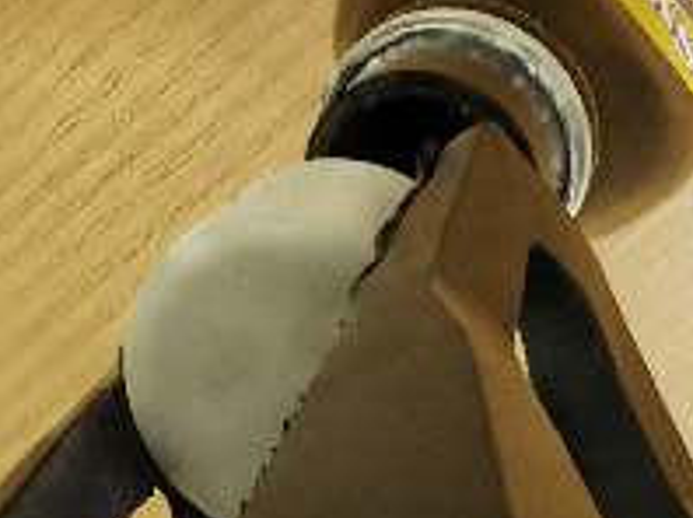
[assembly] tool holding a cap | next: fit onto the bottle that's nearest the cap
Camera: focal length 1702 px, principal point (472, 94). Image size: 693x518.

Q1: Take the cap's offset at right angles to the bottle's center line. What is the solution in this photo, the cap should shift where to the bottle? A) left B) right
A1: B
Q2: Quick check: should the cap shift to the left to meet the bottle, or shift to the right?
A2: It should shift to the right.
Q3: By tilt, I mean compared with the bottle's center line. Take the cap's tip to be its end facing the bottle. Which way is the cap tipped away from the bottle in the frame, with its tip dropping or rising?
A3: dropping
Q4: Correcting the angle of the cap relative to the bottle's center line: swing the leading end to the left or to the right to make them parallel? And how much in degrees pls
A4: 3° left
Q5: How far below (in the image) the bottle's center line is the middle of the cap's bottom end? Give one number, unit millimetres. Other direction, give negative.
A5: 4.8
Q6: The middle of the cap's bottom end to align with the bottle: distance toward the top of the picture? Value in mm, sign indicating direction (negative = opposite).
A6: 4.8
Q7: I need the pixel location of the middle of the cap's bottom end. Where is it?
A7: (349, 320)
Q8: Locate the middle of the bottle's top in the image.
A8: (419, 190)
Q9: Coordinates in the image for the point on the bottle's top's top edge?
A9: (418, 70)
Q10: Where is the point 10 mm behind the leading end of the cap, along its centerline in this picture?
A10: (306, 362)
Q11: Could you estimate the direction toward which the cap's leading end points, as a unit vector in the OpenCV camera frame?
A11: [0.29, -0.23, 0.93]
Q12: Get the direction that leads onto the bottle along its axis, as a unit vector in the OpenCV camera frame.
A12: [0.23, -0.30, 0.92]
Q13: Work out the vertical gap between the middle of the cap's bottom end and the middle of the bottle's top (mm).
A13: 19.7
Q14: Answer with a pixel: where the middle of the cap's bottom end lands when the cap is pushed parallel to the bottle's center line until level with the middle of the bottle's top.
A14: (409, 235)
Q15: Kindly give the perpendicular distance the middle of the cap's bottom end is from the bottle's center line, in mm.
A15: 4.9
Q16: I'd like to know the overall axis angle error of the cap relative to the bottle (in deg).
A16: 5
